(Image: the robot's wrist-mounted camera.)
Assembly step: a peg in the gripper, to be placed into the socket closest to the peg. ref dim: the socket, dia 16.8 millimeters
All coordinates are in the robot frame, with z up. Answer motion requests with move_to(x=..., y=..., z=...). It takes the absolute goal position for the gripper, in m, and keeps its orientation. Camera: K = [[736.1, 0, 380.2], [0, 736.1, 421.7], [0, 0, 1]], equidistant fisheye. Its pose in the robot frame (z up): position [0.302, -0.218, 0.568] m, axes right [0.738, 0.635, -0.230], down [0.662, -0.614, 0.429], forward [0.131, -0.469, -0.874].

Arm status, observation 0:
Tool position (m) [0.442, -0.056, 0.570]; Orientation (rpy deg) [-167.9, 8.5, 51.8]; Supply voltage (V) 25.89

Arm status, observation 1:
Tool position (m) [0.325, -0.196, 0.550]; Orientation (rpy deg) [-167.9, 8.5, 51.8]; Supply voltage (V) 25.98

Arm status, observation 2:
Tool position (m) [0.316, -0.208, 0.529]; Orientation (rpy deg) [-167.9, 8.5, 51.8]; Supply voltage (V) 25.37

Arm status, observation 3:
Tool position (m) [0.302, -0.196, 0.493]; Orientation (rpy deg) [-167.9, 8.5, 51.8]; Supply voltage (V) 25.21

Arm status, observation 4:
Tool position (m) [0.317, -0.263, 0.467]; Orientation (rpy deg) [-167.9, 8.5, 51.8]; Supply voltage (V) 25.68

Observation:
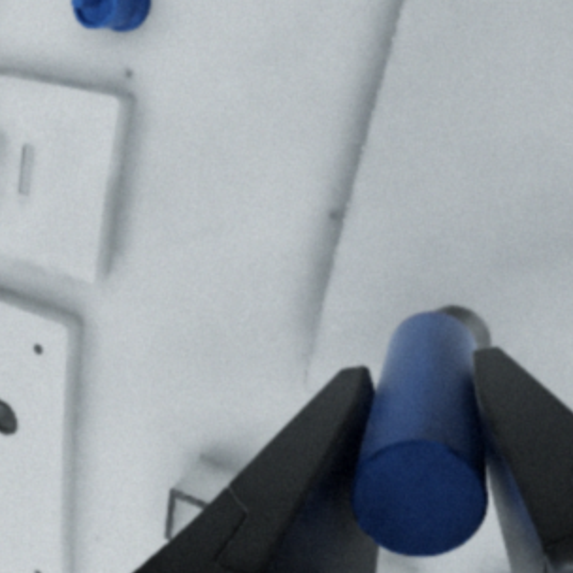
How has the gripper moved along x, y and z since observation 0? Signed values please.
[-0.125, -0.207, -0.103]

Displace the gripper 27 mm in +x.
move_to(x=0.344, y=-0.263, z=0.467)
